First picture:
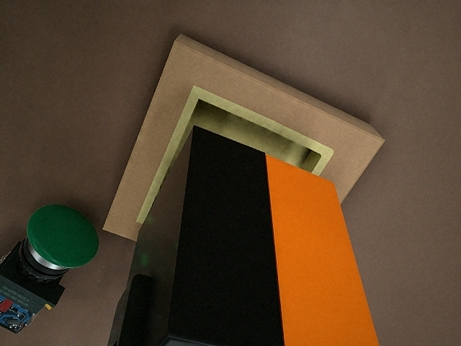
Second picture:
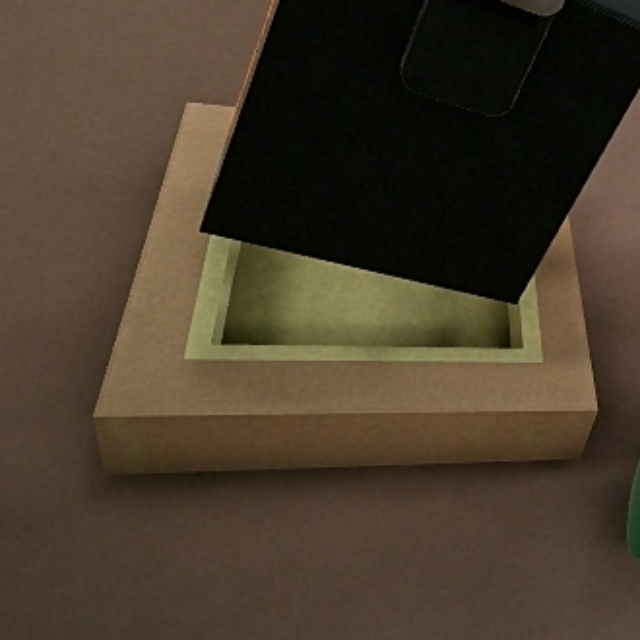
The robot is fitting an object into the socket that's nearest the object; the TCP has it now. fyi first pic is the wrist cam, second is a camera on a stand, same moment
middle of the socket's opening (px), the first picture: (231, 187)
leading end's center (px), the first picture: (230, 206)
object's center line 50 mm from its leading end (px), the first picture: (229, 311)
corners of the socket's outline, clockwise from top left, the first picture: (198, 98), (323, 153), (256, 259), (146, 218)
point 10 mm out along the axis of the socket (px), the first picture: (231, 197)
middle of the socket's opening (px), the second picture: (381, 250)
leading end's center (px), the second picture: (375, 191)
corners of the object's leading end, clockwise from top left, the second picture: (243, 81), (498, 161), (515, 307), (197, 234)
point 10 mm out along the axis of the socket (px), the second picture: (384, 224)
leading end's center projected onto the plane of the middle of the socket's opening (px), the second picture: (369, 255)
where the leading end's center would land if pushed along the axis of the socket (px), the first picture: (230, 181)
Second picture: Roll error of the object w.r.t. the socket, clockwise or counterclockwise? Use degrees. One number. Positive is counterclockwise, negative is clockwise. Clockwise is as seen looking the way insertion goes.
-1
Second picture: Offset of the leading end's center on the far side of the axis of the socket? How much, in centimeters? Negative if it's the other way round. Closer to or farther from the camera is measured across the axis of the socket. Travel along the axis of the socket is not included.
-0.20
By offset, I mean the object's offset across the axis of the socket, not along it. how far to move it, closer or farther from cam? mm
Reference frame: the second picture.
farther, 2.0 mm
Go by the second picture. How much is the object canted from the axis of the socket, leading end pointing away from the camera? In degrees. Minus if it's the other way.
-7
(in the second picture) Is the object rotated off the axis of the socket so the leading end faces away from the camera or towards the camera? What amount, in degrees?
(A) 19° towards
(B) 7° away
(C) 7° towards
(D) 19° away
C
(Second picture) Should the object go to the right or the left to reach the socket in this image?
The right
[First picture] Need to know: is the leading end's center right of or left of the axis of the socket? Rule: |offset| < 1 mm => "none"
none
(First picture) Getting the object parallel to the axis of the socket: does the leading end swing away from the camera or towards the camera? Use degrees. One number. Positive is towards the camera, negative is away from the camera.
-16
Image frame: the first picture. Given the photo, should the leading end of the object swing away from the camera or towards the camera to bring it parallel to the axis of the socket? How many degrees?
away, 16°
